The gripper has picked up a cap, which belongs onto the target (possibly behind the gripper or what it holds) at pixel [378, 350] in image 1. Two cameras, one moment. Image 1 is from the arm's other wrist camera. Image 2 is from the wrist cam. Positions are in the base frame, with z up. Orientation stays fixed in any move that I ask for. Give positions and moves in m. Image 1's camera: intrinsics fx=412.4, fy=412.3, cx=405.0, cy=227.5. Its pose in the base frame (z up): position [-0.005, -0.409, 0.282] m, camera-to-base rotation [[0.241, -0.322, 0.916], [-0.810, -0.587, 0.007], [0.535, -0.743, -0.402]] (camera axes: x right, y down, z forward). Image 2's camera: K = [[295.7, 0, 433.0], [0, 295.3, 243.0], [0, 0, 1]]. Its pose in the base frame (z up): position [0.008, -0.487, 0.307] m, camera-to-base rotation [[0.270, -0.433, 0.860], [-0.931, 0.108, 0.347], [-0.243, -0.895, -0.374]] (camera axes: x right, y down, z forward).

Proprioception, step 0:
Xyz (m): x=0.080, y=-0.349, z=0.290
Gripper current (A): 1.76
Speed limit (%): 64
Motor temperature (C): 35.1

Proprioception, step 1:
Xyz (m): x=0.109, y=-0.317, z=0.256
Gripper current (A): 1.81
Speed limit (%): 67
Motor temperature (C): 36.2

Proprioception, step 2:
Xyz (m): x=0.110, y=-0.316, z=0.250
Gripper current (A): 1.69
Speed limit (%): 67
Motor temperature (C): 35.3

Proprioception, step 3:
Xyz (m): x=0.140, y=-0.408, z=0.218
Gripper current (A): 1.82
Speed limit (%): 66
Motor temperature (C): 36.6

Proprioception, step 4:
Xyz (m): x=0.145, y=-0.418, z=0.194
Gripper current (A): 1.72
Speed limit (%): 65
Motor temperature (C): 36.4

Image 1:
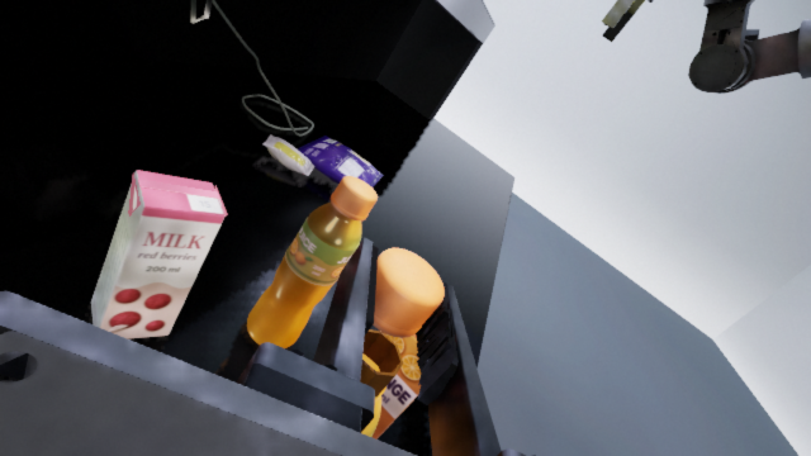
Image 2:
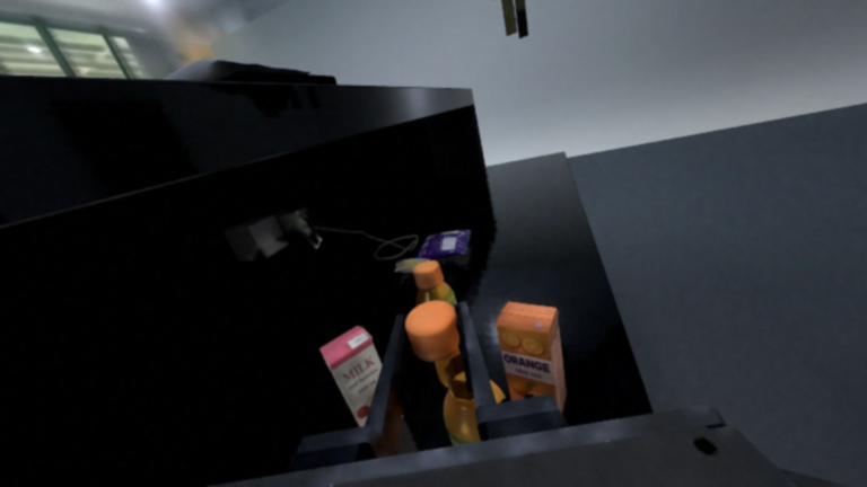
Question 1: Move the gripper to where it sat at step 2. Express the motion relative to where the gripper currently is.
x=-0.035, y=0.102, z=0.056
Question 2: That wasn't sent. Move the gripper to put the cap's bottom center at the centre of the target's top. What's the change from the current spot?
x=0.005, y=-0.009, z=-0.026
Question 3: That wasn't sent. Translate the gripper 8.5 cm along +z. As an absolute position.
x=0.145, y=-0.418, z=0.279
